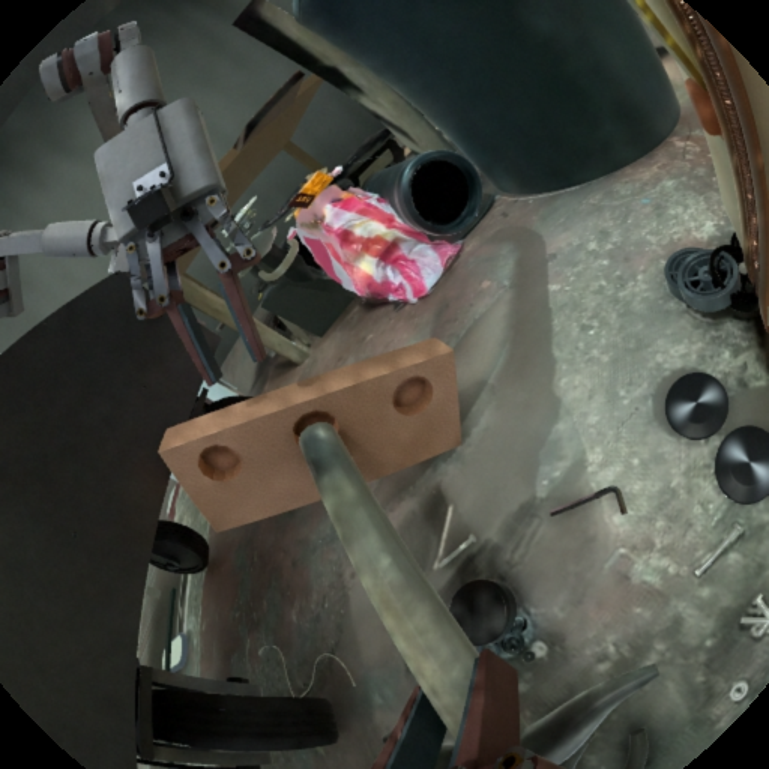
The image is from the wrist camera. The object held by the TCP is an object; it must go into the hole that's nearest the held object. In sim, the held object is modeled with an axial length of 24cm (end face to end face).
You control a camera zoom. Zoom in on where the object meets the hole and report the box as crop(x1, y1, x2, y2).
crop(230, 370, 420, 560)
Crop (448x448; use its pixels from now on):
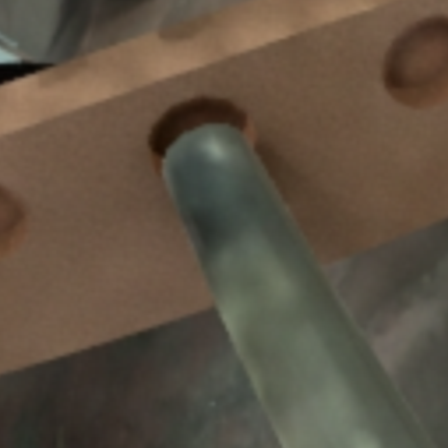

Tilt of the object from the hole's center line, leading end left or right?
left

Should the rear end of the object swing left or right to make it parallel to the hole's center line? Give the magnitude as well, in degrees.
5° left

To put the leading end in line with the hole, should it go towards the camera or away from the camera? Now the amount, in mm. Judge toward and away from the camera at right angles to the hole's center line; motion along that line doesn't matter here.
0 mm

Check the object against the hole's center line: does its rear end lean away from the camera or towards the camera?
away
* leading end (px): [205, 157]
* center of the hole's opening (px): [201, 145]
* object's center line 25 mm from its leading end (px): [231, 216]
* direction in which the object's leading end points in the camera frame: [-0.43, -0.55, 0.72]
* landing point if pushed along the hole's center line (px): [201, 145]
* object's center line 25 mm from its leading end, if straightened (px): [220, 207]
